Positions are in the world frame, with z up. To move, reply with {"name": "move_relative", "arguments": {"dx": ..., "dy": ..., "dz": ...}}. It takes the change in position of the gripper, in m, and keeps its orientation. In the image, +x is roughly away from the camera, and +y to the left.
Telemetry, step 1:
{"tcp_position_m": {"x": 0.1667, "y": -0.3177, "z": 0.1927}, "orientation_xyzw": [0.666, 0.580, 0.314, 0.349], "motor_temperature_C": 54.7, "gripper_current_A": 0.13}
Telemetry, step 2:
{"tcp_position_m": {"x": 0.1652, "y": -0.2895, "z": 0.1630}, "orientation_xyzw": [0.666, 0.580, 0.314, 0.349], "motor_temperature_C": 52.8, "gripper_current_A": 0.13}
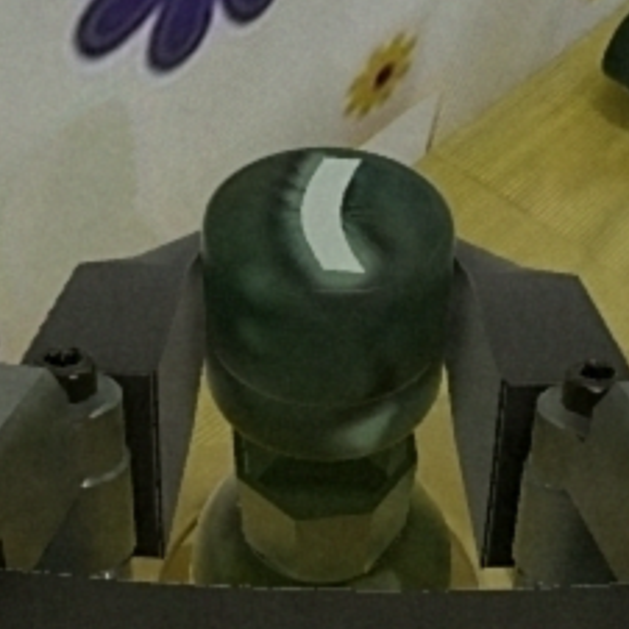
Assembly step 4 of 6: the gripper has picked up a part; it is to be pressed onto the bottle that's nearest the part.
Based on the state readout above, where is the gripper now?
{"x": 0.1652, "y": -0.2895, "z": 0.1630}

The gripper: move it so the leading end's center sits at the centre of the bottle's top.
{"name": "move_relative", "arguments": {"dx": -0.0063, "dy": 0.0007, "dz": -0.0044}}

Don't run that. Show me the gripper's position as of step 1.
{"x": 0.1667, "y": -0.3177, "z": 0.1927}

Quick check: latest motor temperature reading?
52.8 C
